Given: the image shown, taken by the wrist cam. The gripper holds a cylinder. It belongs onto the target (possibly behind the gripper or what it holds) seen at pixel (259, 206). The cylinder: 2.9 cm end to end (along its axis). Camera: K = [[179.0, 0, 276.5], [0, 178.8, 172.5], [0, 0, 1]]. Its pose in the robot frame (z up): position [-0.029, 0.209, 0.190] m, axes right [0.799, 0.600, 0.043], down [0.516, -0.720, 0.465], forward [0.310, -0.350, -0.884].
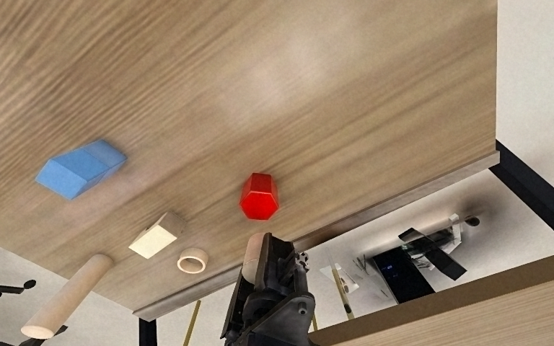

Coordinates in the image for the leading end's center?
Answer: [263, 244]

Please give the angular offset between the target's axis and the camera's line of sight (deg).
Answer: 39°

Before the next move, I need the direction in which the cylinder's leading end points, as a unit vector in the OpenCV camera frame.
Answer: [0.03, -0.40, 0.92]

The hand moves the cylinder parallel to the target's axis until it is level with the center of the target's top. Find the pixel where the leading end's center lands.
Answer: [264, 217]

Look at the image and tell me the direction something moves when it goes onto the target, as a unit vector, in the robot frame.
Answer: [0.00, 0.00, -1.00]

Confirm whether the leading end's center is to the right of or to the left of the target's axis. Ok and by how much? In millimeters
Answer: right, 6.2 mm

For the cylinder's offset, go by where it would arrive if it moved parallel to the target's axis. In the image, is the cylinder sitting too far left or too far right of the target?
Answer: Right

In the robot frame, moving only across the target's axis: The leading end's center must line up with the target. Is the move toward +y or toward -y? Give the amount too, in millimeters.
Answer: +y, 8.4 mm

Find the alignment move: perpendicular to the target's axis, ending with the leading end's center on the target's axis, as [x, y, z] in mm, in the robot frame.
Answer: [-12.8, 8.4, 0.0]

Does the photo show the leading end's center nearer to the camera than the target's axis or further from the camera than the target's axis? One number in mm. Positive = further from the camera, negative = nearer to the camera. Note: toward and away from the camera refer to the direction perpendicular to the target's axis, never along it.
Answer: 14.0

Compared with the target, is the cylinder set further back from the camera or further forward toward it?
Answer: Further back

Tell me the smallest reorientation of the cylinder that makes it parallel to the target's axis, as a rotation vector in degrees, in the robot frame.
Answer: [1, 6, 0]
